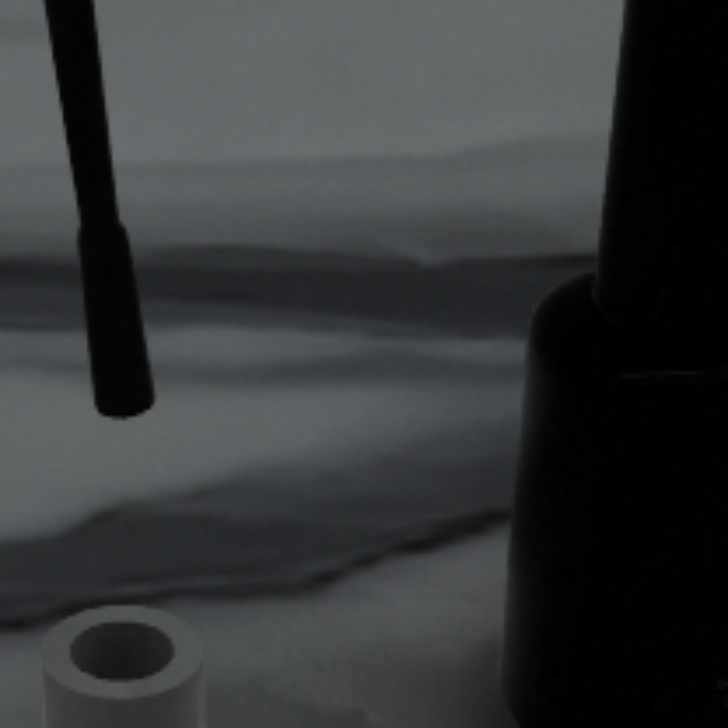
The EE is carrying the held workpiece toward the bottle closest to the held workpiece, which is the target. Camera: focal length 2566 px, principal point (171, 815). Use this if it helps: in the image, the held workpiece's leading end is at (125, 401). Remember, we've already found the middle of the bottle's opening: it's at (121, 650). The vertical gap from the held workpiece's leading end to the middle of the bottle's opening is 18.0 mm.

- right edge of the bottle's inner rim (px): (175, 649)
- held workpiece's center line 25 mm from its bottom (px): (73, 35)
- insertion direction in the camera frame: [0.01, 0.79, 0.62]
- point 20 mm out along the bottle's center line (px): (115, 389)
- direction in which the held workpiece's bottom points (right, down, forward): [0.11, 0.74, 0.67]
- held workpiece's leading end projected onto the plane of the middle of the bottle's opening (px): (130, 634)

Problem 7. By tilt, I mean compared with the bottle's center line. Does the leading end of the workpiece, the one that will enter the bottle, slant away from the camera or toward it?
away

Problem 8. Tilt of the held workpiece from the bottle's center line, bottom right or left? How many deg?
right, 6°

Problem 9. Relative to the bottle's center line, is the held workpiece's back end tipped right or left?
left

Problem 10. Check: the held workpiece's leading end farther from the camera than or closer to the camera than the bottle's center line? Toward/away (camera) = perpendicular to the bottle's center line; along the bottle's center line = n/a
farther

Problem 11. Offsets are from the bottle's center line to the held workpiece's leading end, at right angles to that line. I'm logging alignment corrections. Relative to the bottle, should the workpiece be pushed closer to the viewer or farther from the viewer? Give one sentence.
It should be pushed closer to the viewer.
